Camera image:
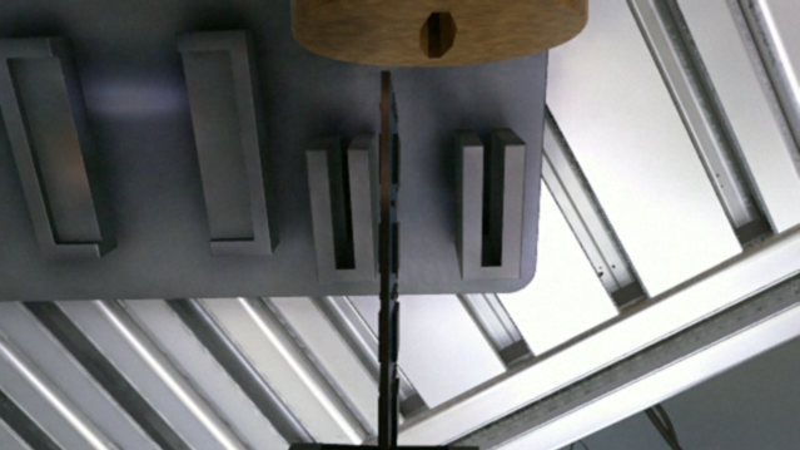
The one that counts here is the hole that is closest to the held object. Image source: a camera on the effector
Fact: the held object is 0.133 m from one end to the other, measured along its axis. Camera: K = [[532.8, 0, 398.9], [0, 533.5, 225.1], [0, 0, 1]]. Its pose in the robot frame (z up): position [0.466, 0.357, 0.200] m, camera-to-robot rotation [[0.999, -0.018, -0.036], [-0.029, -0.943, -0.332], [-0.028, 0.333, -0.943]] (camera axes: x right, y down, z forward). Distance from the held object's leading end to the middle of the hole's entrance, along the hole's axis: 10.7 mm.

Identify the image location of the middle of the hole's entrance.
(437, 38)
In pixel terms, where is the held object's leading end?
(390, 93)
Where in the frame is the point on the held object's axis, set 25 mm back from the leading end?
(390, 234)
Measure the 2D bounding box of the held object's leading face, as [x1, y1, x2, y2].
[381, 70, 397, 109]
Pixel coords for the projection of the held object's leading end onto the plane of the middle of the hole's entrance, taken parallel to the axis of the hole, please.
(389, 31)
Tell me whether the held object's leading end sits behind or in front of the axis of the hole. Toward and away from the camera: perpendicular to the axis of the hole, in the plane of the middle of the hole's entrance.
In front
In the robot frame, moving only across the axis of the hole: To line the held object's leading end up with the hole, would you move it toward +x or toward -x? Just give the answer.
+x
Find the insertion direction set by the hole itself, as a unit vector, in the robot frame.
[0.00, 0.97, -0.24]
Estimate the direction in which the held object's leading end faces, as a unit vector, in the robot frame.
[0.02, 0.95, -0.31]
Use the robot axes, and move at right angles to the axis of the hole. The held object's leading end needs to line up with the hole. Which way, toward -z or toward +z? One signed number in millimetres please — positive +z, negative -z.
-6
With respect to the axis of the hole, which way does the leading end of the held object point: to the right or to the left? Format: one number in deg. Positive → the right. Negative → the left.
1
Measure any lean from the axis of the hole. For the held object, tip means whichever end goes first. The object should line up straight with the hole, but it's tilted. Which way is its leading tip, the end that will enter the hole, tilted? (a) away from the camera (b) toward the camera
a
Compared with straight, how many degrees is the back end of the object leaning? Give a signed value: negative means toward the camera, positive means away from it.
-4°
